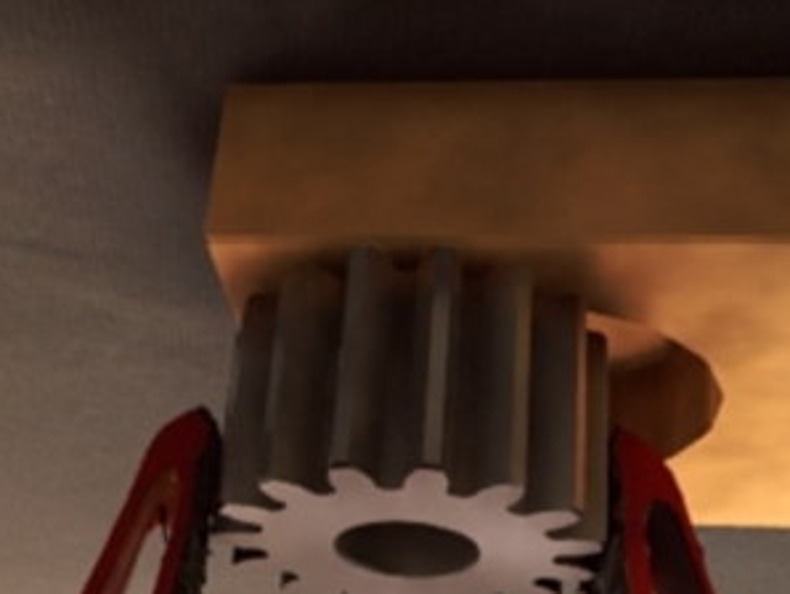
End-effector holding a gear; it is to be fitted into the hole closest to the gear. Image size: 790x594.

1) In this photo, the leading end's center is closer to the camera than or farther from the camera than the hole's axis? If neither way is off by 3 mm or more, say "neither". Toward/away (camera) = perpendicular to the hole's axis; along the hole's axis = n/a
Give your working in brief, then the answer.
Leading end at [421, 345], hole at [539, 403]
Gap along the axis ≈ 0.6 mm
Pushed straight in, it lands at [421, 341]
Its miss has a component of 56.3 px closer to the camera
Scale that way ≈ 4.13 px/mm
Offset = 56.3 / 4.13 = 13.6 mm
Answer: closer

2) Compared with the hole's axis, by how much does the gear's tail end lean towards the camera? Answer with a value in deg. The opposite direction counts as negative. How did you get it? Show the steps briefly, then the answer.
If it were straight, the gear would be seen about 60° from end-on
It's seen about 60° from end-on
Its tail end leans 60 - 60 = 0°
Answer: 0
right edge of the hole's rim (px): [721, 413]
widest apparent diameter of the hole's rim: 360 px
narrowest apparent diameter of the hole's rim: 171 px
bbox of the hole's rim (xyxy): [360, 309, 721, 480]
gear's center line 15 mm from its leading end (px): [413, 463]
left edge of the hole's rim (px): [360, 394]
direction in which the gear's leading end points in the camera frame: [0.06, -0.89, 0.45]
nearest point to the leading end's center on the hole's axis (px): [539, 408]
